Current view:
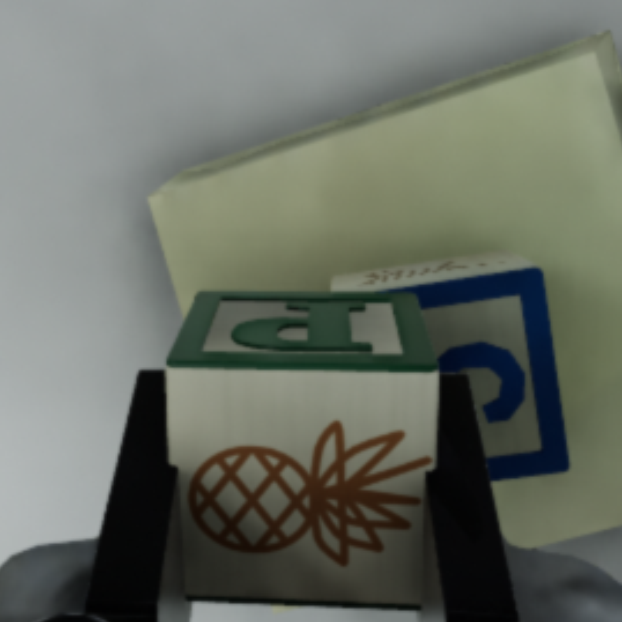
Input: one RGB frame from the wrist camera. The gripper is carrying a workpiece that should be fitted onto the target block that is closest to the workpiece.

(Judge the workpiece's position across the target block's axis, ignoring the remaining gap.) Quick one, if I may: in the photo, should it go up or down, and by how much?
Up, 0.8 mm

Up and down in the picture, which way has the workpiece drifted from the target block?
Down

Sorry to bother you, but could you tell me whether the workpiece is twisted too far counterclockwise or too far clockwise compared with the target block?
Clockwise

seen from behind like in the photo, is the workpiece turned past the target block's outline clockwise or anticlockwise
clockwise

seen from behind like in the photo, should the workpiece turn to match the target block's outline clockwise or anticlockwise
anticlockwise

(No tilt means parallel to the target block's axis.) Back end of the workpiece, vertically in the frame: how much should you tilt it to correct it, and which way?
8°, up

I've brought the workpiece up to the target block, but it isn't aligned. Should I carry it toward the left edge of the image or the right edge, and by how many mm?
The right edge, 20.3 mm

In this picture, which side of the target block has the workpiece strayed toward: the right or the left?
It has strayed toward the left.

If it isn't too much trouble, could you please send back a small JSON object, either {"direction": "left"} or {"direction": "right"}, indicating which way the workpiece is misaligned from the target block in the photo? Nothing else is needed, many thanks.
{"direction": "left"}
